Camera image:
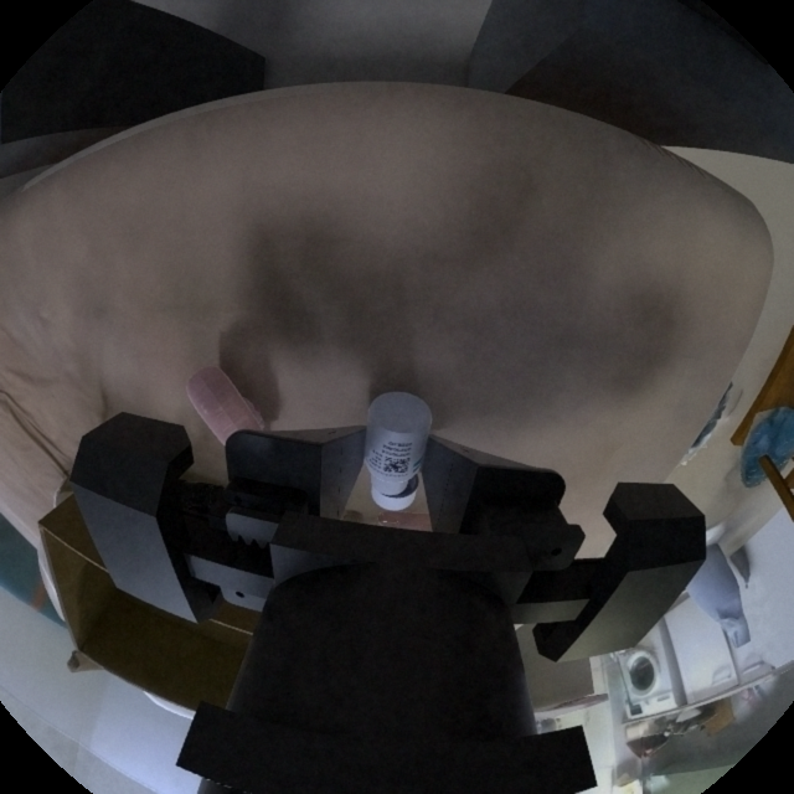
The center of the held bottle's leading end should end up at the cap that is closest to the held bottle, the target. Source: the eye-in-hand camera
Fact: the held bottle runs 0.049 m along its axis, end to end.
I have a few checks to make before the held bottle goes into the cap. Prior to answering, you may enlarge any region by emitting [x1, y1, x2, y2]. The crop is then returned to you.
[320, 370, 450, 500]
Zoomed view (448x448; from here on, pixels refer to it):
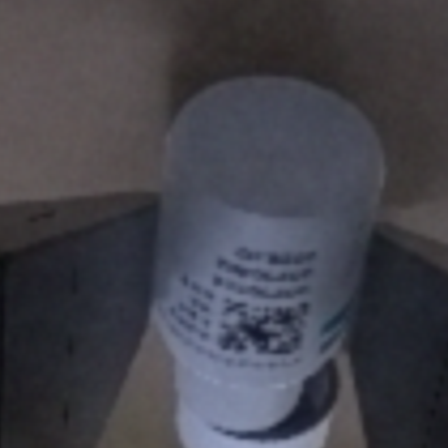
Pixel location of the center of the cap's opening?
(259, 375)
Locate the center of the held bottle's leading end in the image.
(238, 379)
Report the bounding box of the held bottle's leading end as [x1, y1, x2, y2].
[174, 330, 301, 431]
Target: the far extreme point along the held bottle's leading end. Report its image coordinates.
(245, 331)
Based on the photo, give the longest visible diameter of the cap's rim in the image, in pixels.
140 px
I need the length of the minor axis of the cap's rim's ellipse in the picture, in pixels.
108 px
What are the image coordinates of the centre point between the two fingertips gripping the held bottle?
(274, 234)
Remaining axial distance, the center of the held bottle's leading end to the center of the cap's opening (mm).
1.0 mm
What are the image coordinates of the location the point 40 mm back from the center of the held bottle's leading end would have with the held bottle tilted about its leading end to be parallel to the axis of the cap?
(264, 182)
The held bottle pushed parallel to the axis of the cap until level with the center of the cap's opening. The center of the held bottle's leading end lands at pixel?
(237, 383)
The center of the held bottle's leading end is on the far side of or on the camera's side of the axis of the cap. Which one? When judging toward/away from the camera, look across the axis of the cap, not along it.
Camera's side
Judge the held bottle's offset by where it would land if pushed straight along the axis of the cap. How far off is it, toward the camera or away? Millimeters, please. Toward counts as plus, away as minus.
+2.1 mm
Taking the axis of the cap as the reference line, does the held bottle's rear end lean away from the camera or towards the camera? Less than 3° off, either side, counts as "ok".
ok
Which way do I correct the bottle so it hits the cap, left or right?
right
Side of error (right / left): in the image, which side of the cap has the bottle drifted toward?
Left
